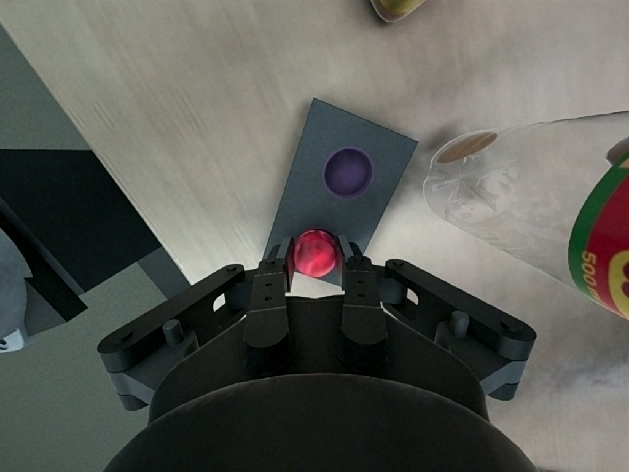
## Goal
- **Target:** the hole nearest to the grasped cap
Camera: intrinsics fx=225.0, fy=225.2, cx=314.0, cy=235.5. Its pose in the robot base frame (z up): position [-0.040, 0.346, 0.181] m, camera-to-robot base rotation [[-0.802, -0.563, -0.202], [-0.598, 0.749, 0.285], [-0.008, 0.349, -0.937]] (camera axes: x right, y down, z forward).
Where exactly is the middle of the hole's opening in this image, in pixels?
[317, 248]

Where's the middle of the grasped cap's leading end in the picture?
[315, 249]

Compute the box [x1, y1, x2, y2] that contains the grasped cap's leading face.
[295, 230, 335, 267]

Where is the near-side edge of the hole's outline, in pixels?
[317, 228]

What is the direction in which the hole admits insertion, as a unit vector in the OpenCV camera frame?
[0.01, -0.35, 0.94]

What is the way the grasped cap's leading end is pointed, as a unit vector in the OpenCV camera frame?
[0.01, -0.35, 0.94]

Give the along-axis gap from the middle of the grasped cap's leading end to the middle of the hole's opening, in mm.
7.9 mm

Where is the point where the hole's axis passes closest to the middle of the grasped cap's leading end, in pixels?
[317, 252]

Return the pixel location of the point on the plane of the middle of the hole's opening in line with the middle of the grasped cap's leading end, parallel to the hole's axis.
[315, 245]

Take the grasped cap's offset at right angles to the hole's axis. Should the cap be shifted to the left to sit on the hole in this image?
No

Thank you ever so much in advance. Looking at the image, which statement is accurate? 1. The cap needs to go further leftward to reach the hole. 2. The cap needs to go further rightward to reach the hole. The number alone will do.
2

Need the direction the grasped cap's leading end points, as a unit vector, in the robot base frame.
[0.00, 0.00, -1.00]

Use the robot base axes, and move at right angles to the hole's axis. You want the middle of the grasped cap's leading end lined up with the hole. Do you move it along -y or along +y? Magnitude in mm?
+y, 1.2 mm

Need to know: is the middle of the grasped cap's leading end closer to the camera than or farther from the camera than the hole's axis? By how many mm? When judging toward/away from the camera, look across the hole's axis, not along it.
Closer, 3.1 mm

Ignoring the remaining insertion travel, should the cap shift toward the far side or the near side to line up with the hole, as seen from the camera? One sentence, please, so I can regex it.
It should shift toward the far side.

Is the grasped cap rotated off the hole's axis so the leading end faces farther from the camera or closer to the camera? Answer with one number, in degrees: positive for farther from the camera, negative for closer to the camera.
0

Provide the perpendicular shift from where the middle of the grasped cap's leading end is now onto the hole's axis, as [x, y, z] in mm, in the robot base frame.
[-3.5, 1.2, 0.0]
